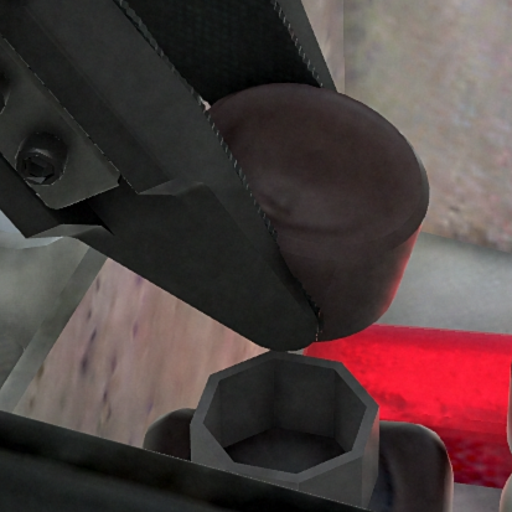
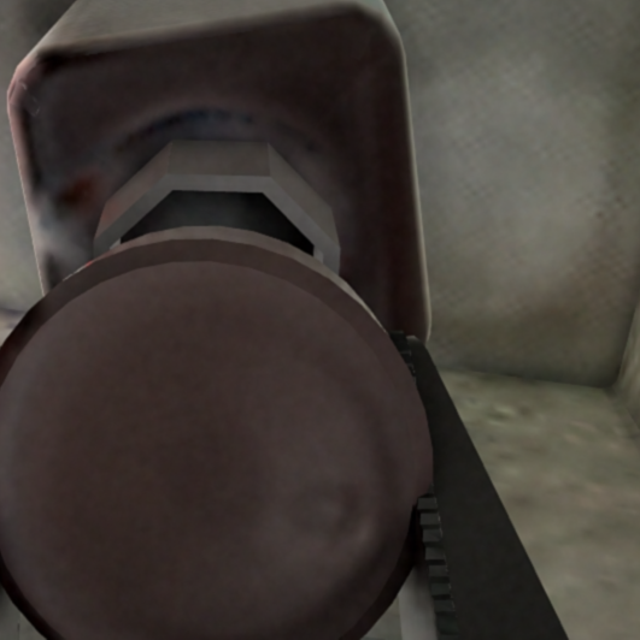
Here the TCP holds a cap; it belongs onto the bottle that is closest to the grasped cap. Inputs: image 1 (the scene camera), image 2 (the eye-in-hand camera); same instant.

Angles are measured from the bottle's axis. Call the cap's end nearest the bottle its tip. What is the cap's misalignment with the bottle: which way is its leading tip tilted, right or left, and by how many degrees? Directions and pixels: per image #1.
Left, 14.1 degrees
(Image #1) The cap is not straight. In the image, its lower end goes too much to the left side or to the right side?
left
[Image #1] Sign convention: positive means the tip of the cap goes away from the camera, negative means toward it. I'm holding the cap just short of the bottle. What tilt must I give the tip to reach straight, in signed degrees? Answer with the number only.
-4.0
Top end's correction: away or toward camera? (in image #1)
away
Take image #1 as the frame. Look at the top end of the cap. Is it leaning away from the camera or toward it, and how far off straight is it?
Toward the camera, 4.0 degrees
